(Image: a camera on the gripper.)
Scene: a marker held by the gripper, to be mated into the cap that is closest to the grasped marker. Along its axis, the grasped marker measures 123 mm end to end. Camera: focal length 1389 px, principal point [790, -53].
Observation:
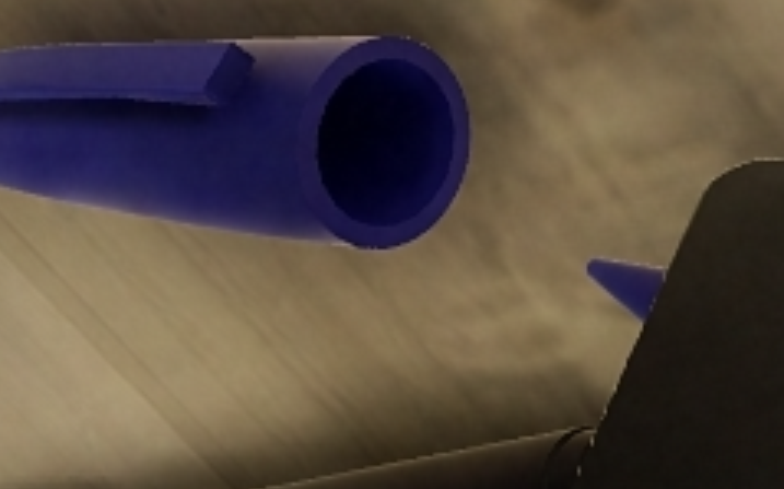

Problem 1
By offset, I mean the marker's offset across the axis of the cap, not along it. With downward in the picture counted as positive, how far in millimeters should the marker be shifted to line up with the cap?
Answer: -6 mm
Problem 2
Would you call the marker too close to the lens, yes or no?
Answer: No
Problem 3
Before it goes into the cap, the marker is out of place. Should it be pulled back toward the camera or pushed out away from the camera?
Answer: Pulled back
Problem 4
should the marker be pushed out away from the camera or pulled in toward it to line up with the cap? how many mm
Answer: pulled in toward the camera, 8 mm
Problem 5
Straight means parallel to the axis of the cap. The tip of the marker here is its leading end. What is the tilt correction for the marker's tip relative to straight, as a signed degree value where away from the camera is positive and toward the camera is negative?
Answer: -4°
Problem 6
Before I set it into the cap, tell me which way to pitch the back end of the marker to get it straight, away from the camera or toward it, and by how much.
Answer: Away from the camera by 4°
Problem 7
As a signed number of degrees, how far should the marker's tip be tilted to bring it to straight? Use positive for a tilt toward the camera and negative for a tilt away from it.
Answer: +4°
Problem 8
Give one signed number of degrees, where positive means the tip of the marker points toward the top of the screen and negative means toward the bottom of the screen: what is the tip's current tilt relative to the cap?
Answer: 12
